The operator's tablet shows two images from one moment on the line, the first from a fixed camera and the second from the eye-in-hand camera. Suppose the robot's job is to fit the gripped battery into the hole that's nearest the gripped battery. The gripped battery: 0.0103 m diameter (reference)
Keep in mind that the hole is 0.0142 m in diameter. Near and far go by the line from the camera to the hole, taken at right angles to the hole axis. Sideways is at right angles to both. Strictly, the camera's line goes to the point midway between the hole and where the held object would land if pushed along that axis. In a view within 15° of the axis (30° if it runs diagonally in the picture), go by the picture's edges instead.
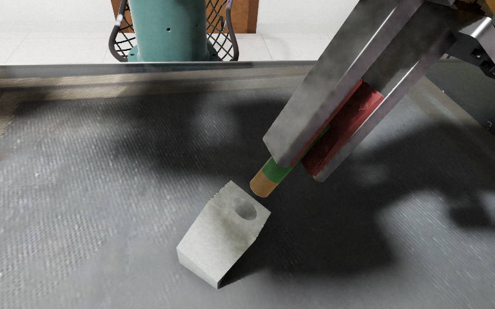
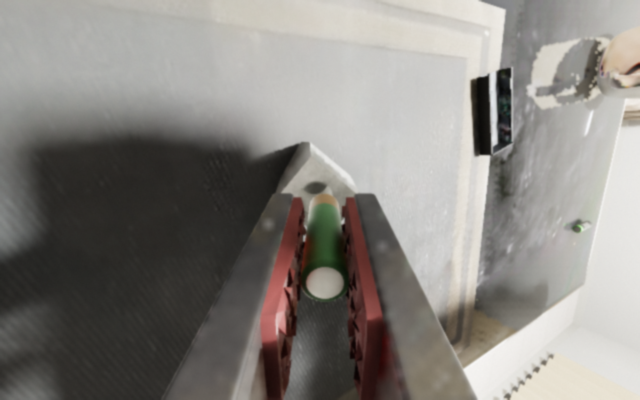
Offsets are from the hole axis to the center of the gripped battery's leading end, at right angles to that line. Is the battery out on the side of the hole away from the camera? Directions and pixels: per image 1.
No
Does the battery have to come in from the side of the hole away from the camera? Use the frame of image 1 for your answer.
No
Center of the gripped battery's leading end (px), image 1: [256, 191]
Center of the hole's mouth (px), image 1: [244, 208]
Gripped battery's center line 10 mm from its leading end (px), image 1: [269, 176]
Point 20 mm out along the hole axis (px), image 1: [266, 181]
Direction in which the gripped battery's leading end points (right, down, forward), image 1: [-0.56, 0.71, 0.43]
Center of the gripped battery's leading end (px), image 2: [324, 205]
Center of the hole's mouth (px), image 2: [315, 198]
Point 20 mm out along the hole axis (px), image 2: [317, 217]
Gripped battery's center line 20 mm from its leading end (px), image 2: [324, 230]
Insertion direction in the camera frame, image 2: [-0.05, -0.33, 0.94]
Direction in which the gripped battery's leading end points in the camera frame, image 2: [0.01, -0.34, 0.94]
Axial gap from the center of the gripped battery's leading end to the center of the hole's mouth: 14.6 mm
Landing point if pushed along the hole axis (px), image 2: [322, 193]
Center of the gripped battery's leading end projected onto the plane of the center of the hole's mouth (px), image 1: [241, 211]
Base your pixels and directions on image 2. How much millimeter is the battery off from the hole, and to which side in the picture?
2.8 mm to the right
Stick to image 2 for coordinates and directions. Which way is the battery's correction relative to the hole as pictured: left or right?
Left
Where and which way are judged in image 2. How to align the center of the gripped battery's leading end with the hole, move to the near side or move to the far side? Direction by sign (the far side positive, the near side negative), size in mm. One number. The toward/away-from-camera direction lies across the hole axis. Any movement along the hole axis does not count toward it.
1.8
